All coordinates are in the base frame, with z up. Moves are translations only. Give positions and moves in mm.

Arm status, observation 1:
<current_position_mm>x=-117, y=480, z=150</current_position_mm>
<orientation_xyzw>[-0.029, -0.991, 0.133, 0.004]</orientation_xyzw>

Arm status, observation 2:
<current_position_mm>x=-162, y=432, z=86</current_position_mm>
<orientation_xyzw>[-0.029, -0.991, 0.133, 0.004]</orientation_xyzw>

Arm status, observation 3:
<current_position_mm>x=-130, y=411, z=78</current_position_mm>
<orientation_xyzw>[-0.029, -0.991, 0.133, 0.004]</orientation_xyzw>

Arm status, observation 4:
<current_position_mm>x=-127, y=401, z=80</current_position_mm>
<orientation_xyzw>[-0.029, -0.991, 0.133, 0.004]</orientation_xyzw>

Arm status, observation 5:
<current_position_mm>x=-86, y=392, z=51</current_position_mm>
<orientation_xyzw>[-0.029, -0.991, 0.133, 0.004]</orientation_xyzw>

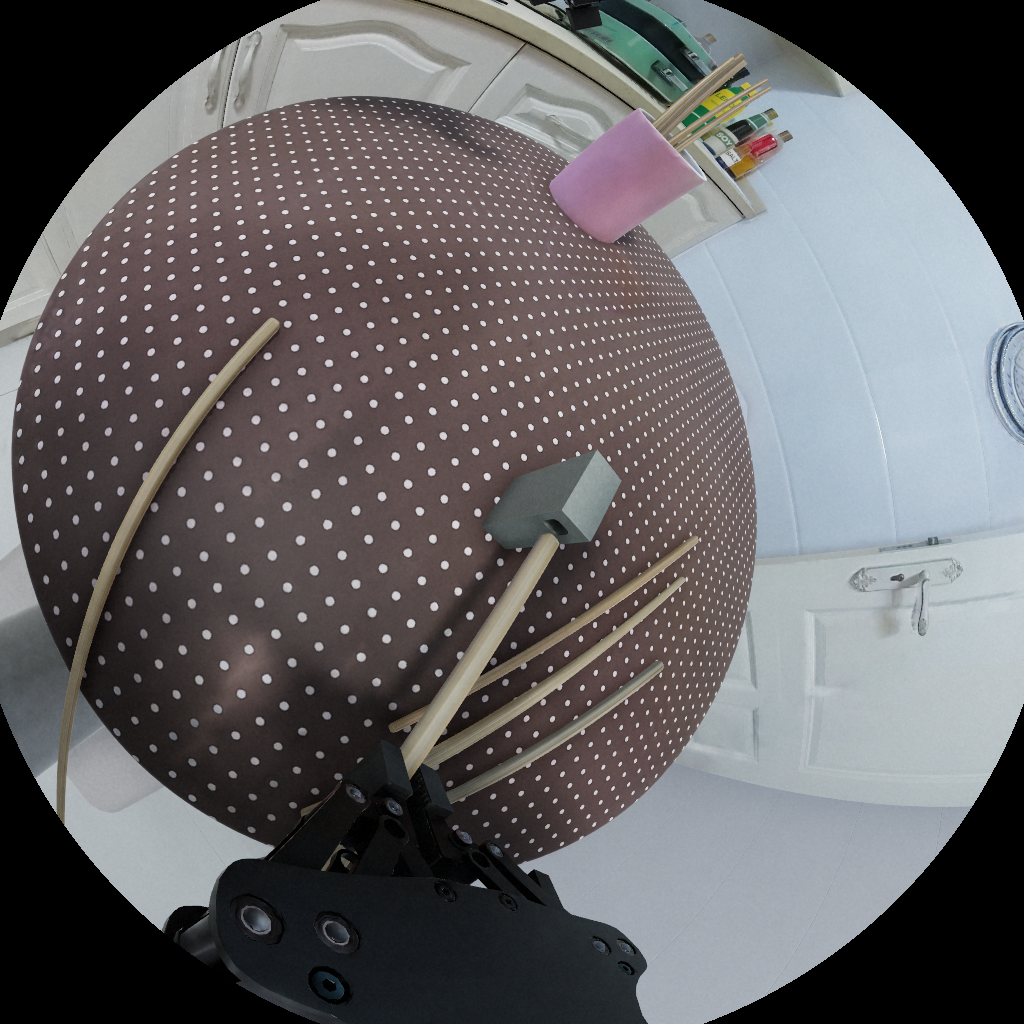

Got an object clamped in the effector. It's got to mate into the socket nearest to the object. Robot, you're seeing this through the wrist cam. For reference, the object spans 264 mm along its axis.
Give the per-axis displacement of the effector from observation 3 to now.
x=44, y=-19, z=-27

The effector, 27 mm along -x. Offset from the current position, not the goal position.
x=-27, y=0, z=0
